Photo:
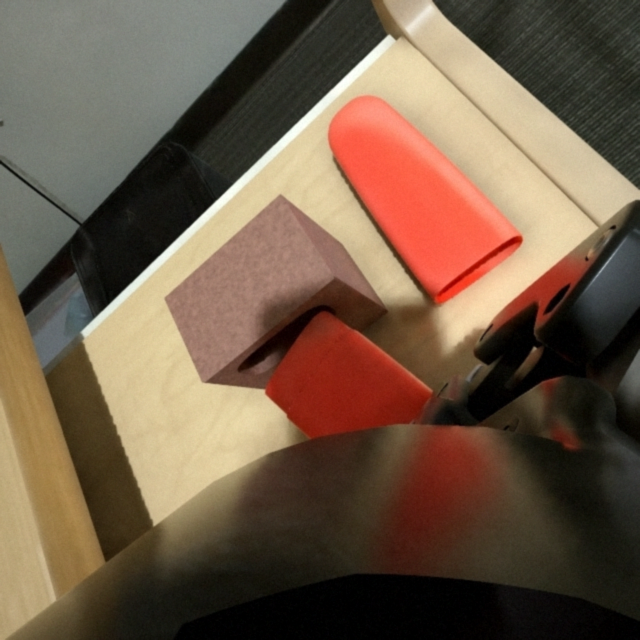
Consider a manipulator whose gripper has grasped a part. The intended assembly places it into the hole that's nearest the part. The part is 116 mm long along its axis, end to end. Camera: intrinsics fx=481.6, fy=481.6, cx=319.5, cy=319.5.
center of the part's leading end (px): (298, 353)
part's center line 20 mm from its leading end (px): (335, 385)
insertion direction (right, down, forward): [-0.48, -0.78, 0.41]
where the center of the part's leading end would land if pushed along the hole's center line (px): (290, 339)
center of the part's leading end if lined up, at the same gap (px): (294, 355)
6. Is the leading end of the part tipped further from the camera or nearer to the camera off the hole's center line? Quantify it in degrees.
3 degrees further
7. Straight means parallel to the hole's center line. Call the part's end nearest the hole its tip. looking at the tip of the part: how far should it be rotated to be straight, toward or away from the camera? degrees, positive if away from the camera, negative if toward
-3°
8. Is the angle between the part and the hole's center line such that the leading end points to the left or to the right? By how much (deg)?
18 degrees left
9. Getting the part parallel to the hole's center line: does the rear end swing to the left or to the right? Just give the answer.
left
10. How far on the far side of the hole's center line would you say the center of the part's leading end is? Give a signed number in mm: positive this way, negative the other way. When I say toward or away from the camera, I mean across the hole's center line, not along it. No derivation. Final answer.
0
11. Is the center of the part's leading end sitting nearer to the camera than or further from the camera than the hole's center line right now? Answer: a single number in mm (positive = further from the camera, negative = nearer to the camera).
0
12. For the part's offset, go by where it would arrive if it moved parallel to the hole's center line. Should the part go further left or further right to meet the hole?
left
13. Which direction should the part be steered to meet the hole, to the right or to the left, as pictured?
It should be steered to the left.
